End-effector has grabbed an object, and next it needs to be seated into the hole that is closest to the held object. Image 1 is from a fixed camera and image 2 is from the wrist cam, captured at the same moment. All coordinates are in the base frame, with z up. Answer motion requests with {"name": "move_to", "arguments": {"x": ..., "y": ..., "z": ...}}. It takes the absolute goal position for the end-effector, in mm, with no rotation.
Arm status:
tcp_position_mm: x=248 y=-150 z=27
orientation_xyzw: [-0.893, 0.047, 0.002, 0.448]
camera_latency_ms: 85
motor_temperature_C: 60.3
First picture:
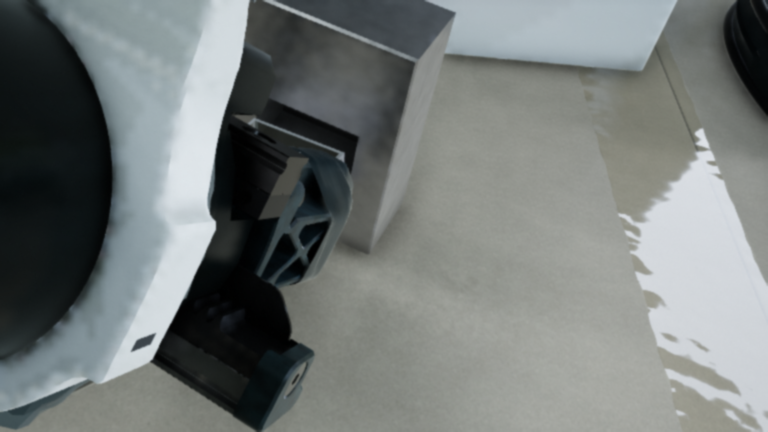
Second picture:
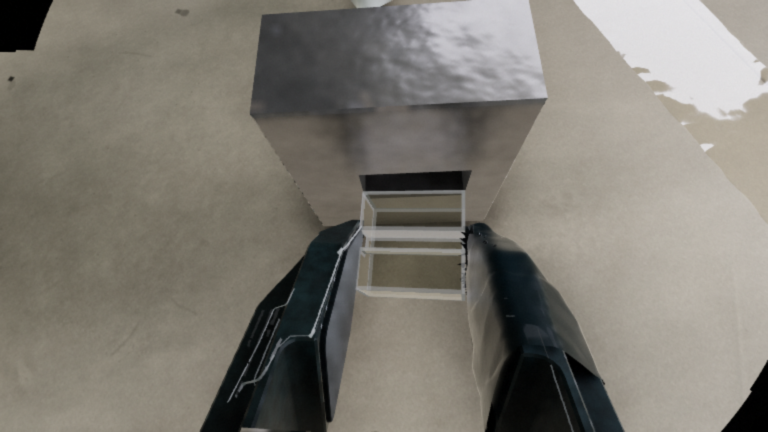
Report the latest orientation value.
[-0.893, 0.047, 0.002, 0.448]
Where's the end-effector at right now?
x=248 y=-150 z=27
